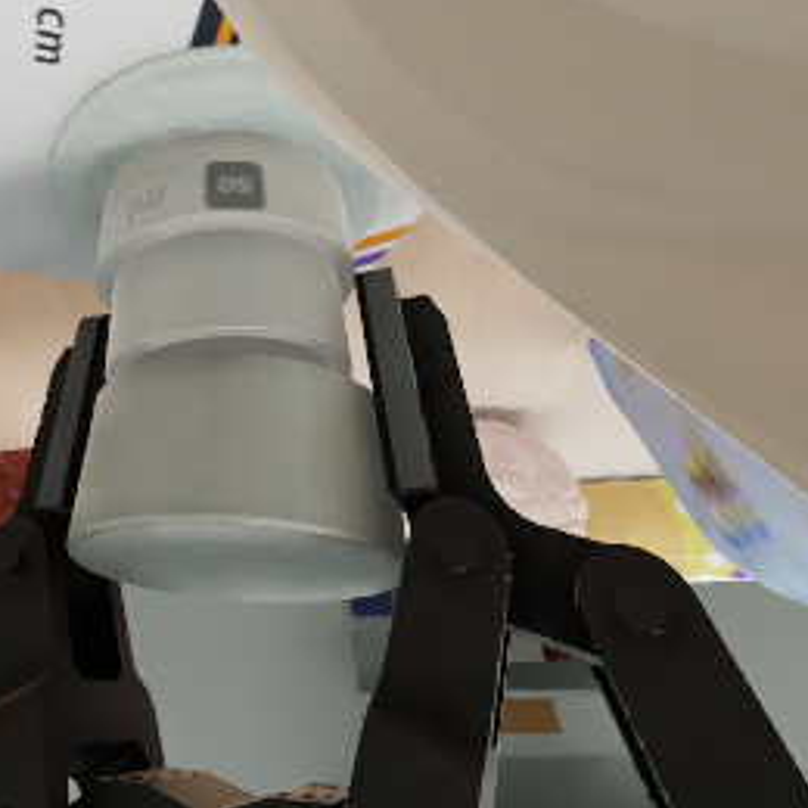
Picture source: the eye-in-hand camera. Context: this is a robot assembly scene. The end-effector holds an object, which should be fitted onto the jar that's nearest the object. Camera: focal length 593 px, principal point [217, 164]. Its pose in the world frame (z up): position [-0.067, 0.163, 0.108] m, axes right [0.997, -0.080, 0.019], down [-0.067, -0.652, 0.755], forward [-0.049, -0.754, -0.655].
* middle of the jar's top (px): [229, 383]
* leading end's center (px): [240, 421]
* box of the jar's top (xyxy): [104, 328, 354, 422]
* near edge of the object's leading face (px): [239, 351]
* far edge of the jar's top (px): [231, 423]
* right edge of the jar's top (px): [353, 379]
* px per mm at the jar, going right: 5.6
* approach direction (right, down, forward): [-0.02, -0.76, 0.66]
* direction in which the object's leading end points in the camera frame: [0.06, -0.71, 0.71]
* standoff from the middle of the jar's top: 4.1 mm
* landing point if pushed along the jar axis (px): [239, 399]
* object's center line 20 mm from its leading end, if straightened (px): [245, 549]
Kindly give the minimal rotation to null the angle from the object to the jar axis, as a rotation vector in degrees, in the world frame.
[4, 4, 0]
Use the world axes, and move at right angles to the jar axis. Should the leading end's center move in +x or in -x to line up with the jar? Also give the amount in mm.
-x, 1.4 mm
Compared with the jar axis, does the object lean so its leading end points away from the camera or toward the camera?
away
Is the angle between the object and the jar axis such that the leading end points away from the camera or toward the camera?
away
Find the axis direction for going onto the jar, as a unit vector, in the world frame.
[0.00, 0.00, -1.00]
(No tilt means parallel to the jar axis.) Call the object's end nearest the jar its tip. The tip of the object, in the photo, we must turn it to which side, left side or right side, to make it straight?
left
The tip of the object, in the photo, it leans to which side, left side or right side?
right
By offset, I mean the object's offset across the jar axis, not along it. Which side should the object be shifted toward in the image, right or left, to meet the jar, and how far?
Left, 1.8 mm
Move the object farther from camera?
No
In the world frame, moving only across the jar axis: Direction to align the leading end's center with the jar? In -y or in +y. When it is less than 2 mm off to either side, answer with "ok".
+y
